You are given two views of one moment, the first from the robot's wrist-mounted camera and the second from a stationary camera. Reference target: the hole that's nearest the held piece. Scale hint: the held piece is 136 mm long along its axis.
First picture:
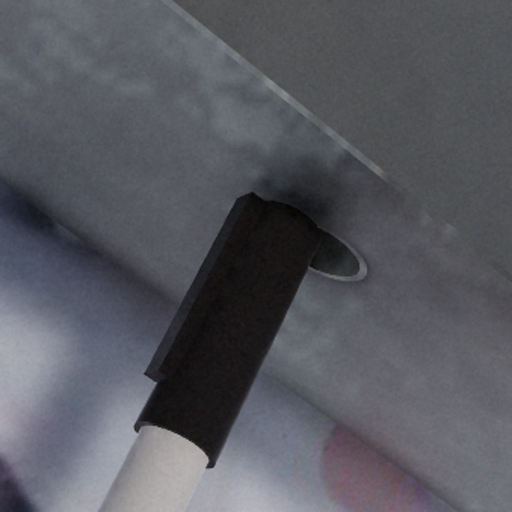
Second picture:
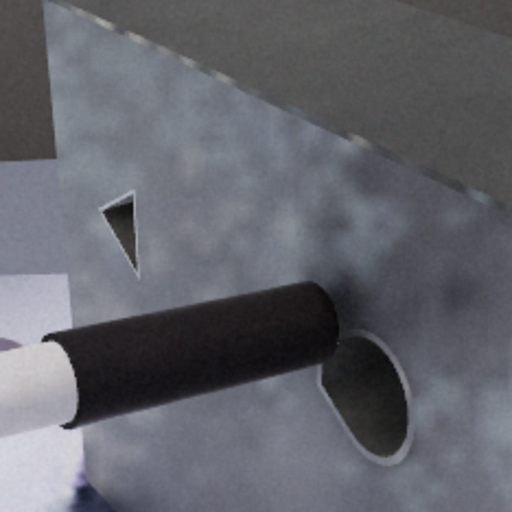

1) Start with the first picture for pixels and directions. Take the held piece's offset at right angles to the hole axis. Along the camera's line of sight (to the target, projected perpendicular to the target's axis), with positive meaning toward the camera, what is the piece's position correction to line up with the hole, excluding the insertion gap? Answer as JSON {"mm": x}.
{"mm": -9.5}

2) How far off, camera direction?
9.5 mm too close to the camera.

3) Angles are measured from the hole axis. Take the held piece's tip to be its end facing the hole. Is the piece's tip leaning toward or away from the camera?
It's leaning away from the camera.

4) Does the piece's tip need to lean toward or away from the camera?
It needs to lean toward the camera.

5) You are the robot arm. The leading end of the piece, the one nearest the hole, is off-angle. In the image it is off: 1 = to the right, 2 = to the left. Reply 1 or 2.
2

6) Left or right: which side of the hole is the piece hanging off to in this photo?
left

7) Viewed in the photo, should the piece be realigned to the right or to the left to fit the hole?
Right

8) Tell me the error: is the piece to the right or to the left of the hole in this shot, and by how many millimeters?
To the left, 4.3 millimeters
